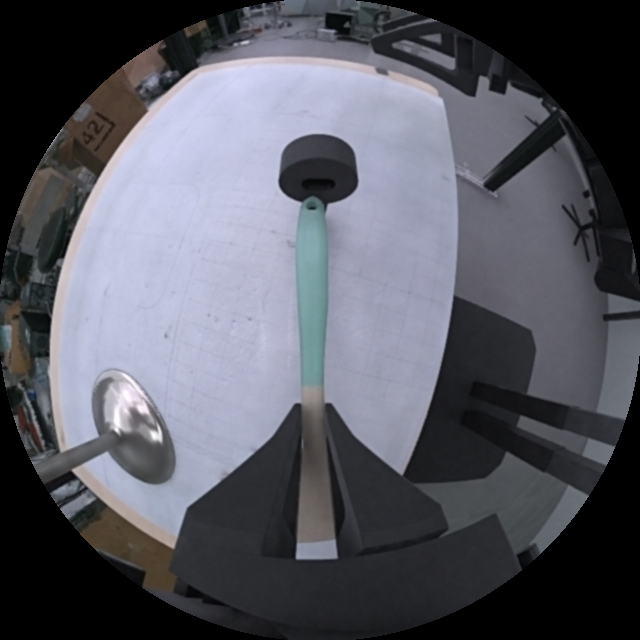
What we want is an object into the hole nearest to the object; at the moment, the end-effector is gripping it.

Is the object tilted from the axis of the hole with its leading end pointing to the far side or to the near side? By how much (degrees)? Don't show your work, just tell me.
Far side, 7°

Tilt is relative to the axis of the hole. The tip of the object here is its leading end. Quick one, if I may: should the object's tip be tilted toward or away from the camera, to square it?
Toward

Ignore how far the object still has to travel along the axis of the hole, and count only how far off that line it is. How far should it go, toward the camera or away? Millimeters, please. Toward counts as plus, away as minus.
+10.2 mm

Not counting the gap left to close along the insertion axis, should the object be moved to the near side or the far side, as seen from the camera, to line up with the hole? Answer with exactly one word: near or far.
near

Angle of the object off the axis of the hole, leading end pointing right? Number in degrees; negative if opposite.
0
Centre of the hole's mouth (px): [318, 184]
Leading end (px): [312, 199]
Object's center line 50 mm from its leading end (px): [313, 271]
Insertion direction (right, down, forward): [-0.01, -1.00, 0.05]
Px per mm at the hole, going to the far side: 1.0
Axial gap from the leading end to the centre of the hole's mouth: 4.1 mm
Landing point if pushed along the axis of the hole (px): [312, 194]
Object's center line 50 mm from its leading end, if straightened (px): [312, 274]
